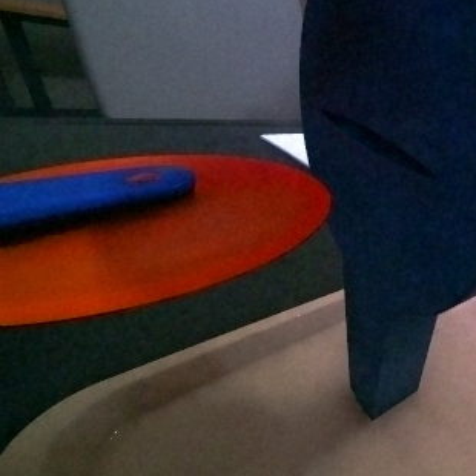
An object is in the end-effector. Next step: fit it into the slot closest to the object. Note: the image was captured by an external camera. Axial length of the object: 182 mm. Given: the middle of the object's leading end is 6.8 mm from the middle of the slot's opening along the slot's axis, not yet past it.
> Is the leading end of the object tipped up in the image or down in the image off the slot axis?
up
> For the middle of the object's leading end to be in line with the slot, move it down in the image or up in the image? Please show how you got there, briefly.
Leading end at (321, 183), slot at (368, 137)
Gap along the axis ≈ 6.8 mm
Pushed straight in, it lands at (347, 180)
Its miss has a component of 41.3 px down in the image
Scale that way ≈ 4.1 px/mm
Offset = 41.3 / 4.1 = 10.1 mm
So: up
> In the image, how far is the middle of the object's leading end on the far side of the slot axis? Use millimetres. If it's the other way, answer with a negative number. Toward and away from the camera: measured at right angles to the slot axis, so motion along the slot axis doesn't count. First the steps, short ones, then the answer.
Leading end at (321, 183), slot at (368, 137)
Gap along the axis ≈ 6.8 mm
Pushed straight in, it lands at (347, 180)
Its miss has a component of 26.1 px away from the camera
Scale that way ≈ 1.8 px/mm
Offset = 26.1 / 1.8 = 14.5 mm
So: 14.5
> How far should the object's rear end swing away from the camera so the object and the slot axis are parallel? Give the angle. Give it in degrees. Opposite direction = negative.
-2
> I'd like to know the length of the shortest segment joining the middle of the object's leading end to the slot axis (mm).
17.6 mm
